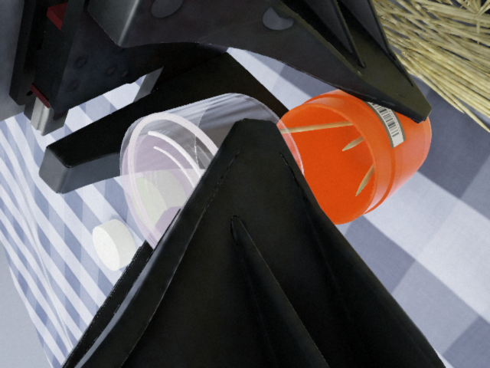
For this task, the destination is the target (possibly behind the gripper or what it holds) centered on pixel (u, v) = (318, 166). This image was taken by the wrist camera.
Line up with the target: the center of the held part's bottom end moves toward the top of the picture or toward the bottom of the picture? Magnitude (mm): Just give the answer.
down, 11 mm
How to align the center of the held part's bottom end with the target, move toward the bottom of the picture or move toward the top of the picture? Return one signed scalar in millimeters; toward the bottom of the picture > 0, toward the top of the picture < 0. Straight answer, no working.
11
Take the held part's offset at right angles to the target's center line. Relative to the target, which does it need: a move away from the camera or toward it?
toward
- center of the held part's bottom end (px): (244, 166)
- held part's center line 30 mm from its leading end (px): (173, 200)
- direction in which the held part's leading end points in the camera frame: [0.67, -0.35, 0.66]
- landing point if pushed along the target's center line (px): (290, 146)
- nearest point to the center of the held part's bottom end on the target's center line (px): (273, 190)
